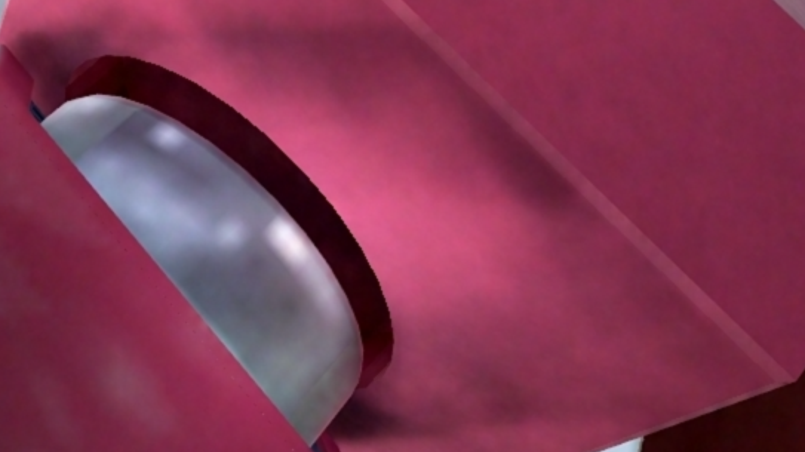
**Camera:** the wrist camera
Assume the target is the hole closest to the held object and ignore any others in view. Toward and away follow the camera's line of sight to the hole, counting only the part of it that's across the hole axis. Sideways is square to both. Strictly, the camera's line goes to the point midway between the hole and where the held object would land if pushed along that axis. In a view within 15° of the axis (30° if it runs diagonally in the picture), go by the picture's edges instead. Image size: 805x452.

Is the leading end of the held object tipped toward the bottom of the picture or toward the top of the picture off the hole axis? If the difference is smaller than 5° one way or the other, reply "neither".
neither

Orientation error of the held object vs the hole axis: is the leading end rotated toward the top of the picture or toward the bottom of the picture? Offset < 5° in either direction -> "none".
none

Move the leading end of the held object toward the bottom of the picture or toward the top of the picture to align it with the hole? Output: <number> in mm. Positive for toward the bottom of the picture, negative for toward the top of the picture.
-0.4

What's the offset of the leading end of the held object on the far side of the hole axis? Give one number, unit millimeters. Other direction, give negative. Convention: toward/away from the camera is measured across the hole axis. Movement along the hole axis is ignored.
3.0

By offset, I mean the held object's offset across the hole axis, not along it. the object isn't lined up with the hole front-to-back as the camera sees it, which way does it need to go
forward, toward the camera

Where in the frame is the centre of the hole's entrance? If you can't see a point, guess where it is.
(219, 229)

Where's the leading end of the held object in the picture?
(207, 246)

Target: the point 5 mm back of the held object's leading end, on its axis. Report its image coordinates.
(178, 276)

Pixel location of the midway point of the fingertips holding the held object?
(100, 315)

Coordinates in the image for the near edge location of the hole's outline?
(291, 159)

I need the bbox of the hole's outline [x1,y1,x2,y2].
[65, 56, 392, 388]

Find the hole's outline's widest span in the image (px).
435 px

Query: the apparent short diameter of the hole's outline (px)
177 px

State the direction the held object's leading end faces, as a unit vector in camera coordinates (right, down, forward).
[0.65, -0.63, 0.42]

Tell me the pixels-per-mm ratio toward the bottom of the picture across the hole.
9.2

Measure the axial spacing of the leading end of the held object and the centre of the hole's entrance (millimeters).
1.1 mm

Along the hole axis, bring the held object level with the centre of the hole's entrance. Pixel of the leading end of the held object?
(214, 239)

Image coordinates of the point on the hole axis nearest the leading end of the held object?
(213, 236)
